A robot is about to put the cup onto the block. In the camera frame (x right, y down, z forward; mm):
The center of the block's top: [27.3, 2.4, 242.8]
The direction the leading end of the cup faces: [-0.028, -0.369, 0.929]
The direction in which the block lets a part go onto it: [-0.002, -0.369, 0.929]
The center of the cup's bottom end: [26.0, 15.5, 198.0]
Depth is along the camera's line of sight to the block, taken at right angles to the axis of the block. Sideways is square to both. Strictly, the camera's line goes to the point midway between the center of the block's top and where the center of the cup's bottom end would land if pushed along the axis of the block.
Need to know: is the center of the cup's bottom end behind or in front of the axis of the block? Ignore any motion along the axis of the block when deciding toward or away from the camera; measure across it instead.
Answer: in front
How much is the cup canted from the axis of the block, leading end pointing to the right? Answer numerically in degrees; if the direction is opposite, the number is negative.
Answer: -1
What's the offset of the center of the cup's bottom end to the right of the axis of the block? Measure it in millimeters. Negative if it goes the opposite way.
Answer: -0.1
